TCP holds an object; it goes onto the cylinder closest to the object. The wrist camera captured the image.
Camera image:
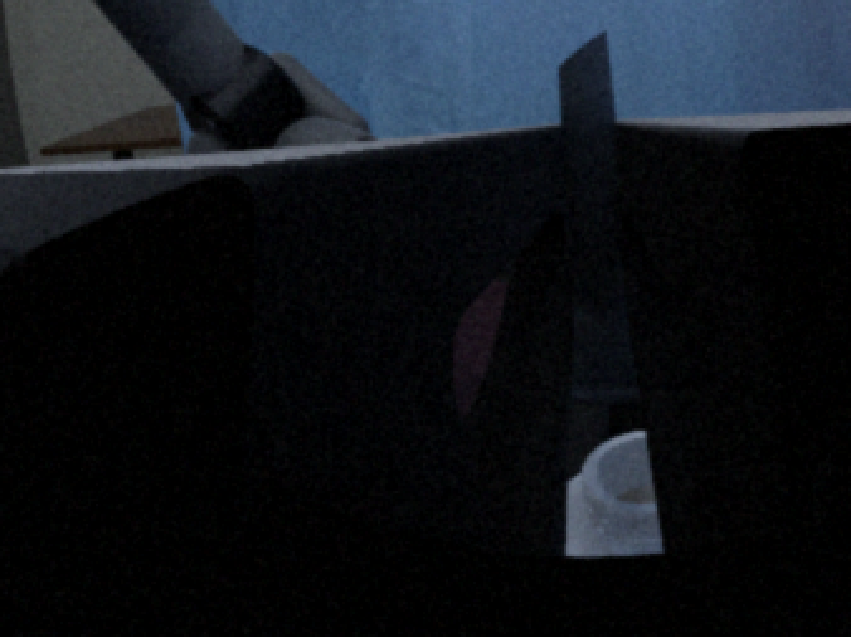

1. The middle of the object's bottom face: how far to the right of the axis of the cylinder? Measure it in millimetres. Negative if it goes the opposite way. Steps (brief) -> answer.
Lower end at (608, 362), cylinder at (646, 468)
Gap along the axis ≈ 32.0 mm
Pushed straight on, it lands at (623, 502)
Its miss has a component of 25.9 px to the left
Scale that way ≈ 5.49 px/mm
Offset = 25.9 / 5.49 = 4.7 mm
Final answer: -4.7

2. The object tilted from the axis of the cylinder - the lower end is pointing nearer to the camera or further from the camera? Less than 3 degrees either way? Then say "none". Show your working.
Lower end at (608, 362)
30 mm back along its center line: (592, 176)
If it were straight, that would be at (590, 177)
The difference has a component of 1.4 px further from the camera
At about 2.27 px/mm, that's 1.4 / 2.27 = 0.6 mm
Its tail end leans asin(0.6 / 30) = 1° that way, so its lower end points nearer to the camera
Final answer: none

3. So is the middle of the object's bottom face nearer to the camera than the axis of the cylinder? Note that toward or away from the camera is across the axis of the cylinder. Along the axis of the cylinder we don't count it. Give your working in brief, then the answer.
Lower end at (608, 362), cylinder at (646, 468)
Gap along the axis ≈ 32.0 mm
Pushed straight on, it lands at (623, 502)
Its miss has a component of 31.8 px nearer to the camera
Scale that way ≈ 3.69 px/mm
Offset = 31.8 / 3.69 = 8.6 mm
Final answer: Yes

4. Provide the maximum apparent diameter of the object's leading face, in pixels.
148 px

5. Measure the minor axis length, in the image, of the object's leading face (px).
79 px

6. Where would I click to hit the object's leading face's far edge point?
(606, 325)

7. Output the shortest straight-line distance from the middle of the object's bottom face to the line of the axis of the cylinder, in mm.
9.8 mm
